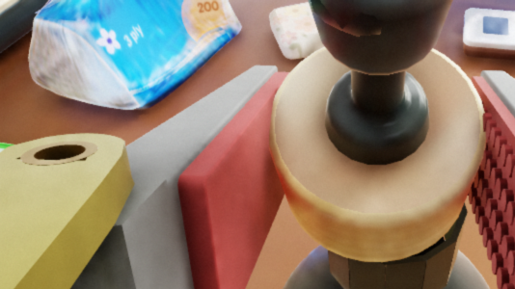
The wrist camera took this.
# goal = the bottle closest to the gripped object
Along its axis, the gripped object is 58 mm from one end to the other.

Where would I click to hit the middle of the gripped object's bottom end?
(375, 177)

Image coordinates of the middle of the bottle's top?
(393, 204)

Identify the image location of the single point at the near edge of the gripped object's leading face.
(371, 264)

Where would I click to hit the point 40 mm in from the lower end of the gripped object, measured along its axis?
(378, 45)

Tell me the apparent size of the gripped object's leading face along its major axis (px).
180 px

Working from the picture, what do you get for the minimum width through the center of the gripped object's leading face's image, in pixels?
161 px

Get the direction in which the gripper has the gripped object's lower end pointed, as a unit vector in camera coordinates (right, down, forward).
[0.01, 0.39, 0.92]

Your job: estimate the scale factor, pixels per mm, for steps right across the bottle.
4.6

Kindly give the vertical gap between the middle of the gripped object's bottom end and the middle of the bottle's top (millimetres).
8.4 mm

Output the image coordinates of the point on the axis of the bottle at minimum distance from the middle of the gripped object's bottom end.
(395, 178)

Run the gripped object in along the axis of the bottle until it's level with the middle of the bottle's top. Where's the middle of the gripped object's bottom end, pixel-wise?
(375, 203)

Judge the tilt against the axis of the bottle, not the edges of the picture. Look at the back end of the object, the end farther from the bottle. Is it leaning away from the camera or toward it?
Toward it

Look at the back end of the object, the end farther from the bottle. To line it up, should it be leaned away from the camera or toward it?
Away
